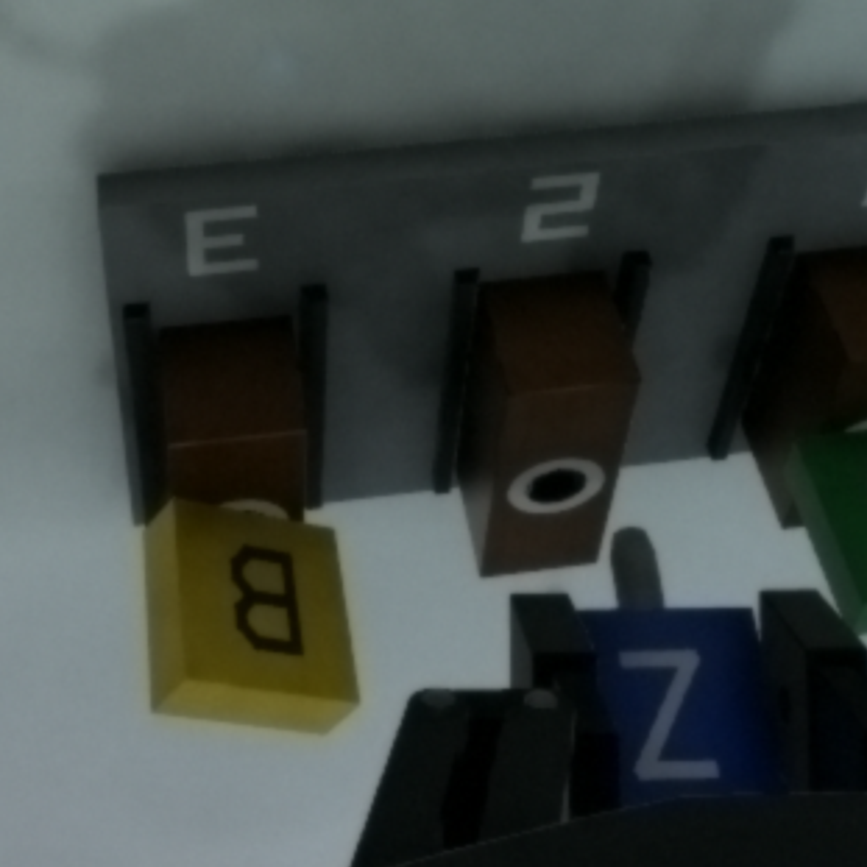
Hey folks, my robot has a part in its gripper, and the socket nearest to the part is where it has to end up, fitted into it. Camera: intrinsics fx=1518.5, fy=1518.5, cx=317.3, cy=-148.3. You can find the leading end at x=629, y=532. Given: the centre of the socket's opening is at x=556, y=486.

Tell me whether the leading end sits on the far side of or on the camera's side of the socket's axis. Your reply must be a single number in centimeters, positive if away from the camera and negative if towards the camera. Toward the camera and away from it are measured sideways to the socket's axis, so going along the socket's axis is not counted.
-0.73

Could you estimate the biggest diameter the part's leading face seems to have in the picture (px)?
39

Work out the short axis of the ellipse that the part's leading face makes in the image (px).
16

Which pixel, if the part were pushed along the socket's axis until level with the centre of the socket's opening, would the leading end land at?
x=602, y=445
